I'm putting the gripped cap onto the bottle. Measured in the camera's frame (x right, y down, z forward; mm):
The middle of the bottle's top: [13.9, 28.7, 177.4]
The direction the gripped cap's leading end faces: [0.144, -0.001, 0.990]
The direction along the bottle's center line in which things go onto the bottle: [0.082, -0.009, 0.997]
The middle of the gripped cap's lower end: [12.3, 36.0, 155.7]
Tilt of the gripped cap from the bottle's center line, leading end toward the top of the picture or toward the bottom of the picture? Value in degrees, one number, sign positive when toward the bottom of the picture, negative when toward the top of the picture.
0
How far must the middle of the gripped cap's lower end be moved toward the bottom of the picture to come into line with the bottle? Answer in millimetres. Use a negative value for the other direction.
-7.1
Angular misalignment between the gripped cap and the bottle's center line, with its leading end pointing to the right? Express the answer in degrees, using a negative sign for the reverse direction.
4
